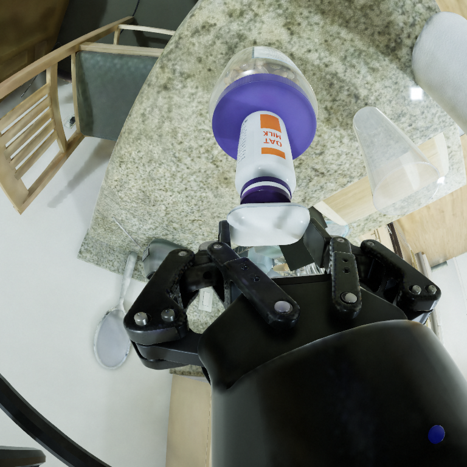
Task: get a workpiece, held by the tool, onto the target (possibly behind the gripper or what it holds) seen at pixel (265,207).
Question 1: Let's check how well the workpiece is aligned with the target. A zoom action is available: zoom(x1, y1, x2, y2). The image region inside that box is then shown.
zoom(230, 180, 330, 280)
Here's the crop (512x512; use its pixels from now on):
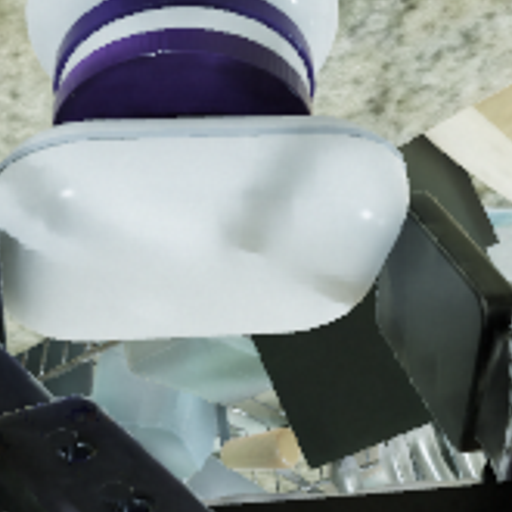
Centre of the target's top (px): (183, 143)
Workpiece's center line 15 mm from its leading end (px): (198, 270)
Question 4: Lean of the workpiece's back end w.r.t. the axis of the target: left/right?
Right
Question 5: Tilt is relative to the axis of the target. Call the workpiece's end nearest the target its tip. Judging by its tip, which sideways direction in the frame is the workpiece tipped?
Left
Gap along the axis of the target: 3.0 mm
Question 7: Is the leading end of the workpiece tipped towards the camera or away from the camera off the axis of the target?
Towards
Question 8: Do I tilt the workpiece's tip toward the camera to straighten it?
No.
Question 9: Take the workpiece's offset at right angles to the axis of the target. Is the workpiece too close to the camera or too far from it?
Too far
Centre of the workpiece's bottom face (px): (187, 180)
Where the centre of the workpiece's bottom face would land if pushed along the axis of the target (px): (186, 164)
